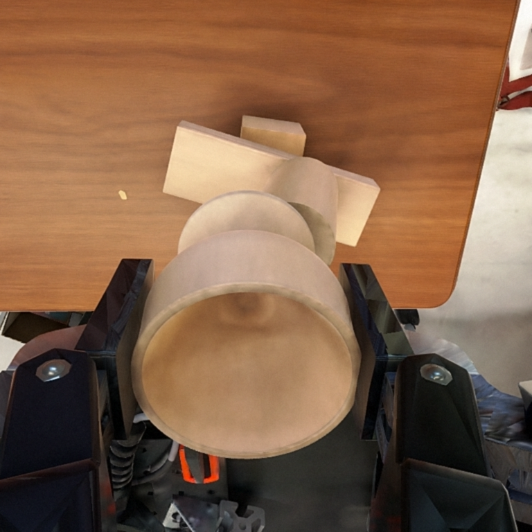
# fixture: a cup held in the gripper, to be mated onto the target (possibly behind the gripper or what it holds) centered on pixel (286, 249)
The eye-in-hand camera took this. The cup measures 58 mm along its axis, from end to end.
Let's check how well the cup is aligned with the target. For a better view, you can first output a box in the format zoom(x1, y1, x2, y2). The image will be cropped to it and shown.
zoom(110, 130, 380, 400)
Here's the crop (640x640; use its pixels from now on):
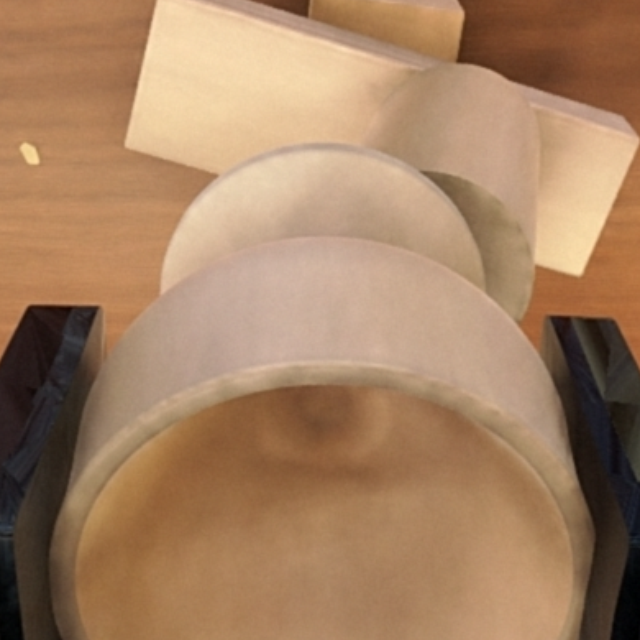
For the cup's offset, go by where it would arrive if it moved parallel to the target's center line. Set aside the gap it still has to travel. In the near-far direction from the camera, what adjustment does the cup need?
Move it farther from the camera.
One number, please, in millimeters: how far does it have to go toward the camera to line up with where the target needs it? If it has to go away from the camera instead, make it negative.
-1 mm
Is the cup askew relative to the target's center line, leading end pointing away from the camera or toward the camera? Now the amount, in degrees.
toward, 1°
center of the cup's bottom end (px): [324, 289]
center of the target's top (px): [416, 283]
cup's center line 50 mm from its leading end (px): [327, 541]
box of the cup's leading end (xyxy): [164, 139, 480, 420]
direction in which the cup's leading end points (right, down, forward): [-0.04, -0.48, 0.88]
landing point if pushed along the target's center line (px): [324, 284]
